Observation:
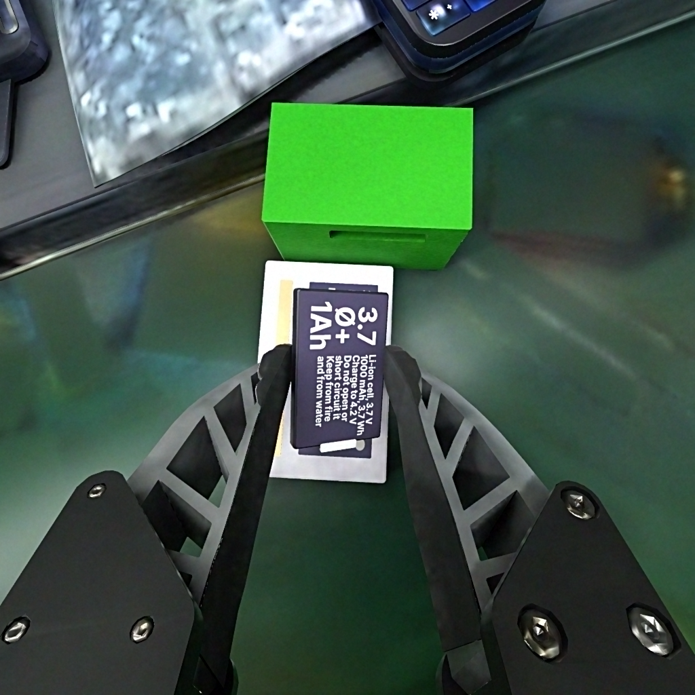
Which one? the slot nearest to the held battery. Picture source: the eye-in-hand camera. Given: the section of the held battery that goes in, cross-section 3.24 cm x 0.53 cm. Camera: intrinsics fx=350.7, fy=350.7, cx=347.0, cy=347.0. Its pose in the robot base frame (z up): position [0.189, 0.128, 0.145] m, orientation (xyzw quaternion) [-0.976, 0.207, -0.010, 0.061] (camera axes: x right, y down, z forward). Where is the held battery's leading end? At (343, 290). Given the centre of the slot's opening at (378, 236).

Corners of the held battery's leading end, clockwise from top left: (292, 287), (297, 287), (390, 292), (382, 292)
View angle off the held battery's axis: 89°
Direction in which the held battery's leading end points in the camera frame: [0.04, -0.99, -0.15]
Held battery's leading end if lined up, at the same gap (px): (375, 294)
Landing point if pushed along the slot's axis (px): (346, 230)
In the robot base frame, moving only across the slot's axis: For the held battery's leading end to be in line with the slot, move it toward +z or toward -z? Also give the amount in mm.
-z, 3.6 mm
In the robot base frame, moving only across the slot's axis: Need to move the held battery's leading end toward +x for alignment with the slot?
Yes
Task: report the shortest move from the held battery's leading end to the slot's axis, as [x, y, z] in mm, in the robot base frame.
[9.6, -4.9, -3.6]
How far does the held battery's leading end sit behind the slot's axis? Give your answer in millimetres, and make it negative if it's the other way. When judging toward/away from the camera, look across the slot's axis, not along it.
-3.7
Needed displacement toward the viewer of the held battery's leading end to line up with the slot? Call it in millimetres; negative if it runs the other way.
-3.7
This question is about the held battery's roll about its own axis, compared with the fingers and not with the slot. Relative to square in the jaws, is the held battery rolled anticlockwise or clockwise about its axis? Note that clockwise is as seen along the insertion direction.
Clockwise
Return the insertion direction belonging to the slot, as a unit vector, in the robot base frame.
[0.45, 0.89, 0.00]
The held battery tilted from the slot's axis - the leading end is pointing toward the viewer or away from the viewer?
Toward
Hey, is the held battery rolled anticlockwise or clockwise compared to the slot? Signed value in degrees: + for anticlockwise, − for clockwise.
-26
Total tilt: 15°
